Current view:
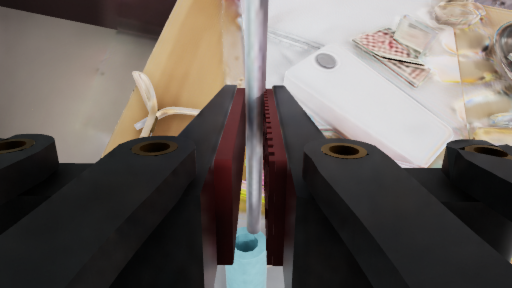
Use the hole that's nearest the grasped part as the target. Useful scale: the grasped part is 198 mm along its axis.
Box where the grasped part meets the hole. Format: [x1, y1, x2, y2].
[210, 170, 310, 270]
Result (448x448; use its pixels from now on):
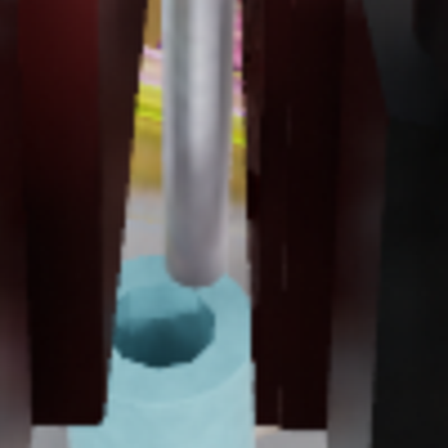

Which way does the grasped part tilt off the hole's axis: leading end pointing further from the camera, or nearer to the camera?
further

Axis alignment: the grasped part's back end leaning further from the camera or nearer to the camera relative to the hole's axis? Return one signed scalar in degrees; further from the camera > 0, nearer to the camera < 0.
-8
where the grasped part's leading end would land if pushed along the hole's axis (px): (195, 272)
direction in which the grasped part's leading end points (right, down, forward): [-0.01, 0.76, 0.64]
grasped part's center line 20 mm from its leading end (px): (197, 141)
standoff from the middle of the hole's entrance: 1 mm
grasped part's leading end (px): (195, 262)

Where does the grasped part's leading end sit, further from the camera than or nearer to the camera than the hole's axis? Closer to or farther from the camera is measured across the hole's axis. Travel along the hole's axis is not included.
further

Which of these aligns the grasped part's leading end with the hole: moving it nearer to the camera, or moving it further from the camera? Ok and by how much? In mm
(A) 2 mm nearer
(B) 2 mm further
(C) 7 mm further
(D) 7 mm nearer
D
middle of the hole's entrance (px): (160, 324)
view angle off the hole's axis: 43°
